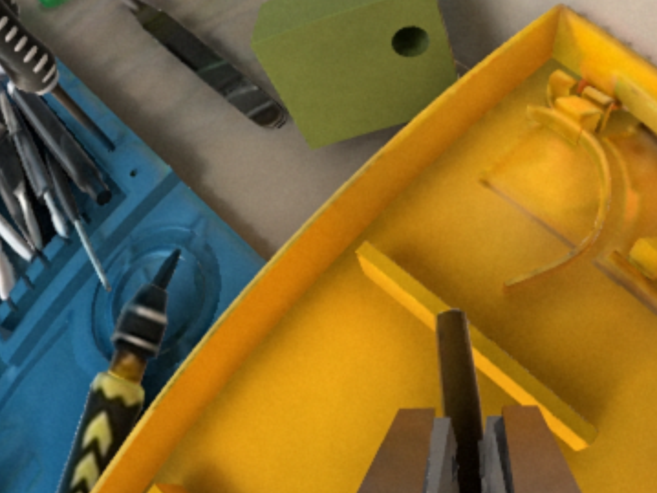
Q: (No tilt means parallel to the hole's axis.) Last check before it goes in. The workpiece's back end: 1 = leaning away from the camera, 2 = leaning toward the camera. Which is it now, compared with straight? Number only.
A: 1

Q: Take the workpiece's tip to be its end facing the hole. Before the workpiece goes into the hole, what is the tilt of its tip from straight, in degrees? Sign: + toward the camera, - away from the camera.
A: +11°

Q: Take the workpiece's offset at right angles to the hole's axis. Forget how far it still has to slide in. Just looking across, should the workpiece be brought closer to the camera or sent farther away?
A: closer

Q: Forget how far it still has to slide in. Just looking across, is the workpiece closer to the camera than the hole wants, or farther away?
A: farther away

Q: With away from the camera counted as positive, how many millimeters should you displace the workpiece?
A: -1.9 mm
